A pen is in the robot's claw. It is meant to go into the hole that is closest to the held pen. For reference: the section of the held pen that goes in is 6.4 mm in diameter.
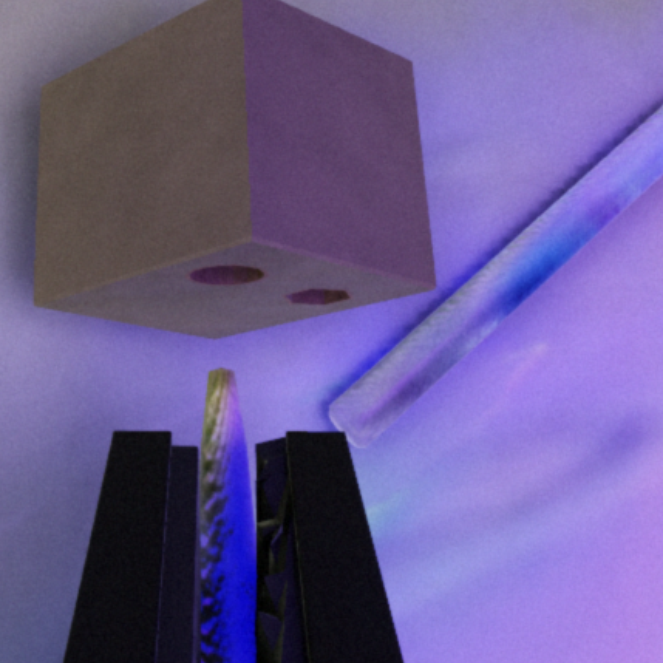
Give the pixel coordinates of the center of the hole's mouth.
(226, 275)
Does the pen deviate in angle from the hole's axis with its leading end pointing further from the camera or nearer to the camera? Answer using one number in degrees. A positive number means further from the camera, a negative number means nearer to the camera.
-2
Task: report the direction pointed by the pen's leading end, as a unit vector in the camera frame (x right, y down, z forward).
[-0.01, -0.93, 0.38]
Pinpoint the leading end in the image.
(221, 367)
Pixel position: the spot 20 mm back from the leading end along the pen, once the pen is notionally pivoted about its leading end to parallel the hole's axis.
(226, 541)
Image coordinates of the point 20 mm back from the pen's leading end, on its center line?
(226, 541)
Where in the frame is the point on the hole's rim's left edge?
(189, 276)
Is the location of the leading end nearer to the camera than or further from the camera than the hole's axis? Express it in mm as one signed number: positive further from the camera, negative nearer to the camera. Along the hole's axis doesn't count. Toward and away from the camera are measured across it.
-4.7
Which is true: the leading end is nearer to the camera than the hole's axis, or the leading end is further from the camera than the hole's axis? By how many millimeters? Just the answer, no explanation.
4.7 mm nearer
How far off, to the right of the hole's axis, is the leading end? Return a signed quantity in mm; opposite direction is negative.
-1.1
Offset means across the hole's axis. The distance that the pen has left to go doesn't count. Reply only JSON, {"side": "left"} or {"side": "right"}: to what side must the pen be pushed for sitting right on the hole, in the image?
{"side": "right"}
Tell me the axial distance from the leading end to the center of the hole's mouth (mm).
12.8
